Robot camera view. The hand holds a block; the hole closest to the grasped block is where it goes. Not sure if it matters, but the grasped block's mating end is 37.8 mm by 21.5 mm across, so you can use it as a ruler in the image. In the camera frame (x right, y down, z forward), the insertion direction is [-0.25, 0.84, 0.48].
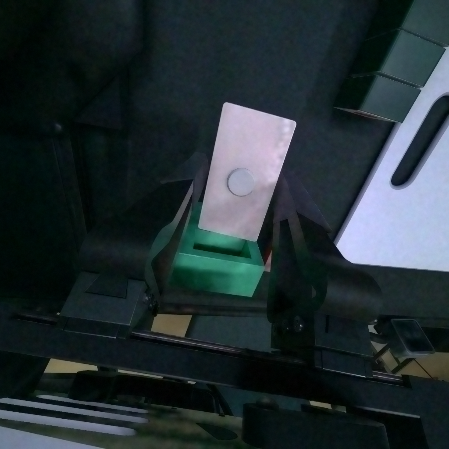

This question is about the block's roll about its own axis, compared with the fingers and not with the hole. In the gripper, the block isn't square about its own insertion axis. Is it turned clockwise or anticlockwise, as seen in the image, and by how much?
clockwise, 5°
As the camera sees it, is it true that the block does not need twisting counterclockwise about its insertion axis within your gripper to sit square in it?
No
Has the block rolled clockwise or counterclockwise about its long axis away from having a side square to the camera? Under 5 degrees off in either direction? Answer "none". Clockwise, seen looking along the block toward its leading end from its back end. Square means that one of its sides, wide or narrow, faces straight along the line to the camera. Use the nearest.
none
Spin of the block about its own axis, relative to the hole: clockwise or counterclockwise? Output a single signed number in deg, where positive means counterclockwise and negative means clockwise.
-11
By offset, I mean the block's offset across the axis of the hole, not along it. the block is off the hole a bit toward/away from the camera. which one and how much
toward, 10.8 mm
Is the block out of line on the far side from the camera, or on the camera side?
On the camera side, 10.8 mm.
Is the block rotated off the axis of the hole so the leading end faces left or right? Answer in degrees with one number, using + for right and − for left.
1
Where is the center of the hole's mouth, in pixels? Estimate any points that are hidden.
(222, 243)
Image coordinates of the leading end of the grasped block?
(227, 227)
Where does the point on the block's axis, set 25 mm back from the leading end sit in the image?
(237, 193)
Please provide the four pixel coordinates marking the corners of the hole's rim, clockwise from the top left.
(195, 228), (246, 238), (251, 258), (193, 248)
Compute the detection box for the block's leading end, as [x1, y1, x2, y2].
[197, 213, 254, 243]
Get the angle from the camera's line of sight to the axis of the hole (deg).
56
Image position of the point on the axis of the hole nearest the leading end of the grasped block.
(229, 220)
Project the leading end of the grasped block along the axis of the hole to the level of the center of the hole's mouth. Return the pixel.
(220, 251)
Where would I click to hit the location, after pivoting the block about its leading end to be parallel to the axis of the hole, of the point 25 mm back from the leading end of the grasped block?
(238, 193)
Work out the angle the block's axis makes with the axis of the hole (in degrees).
1
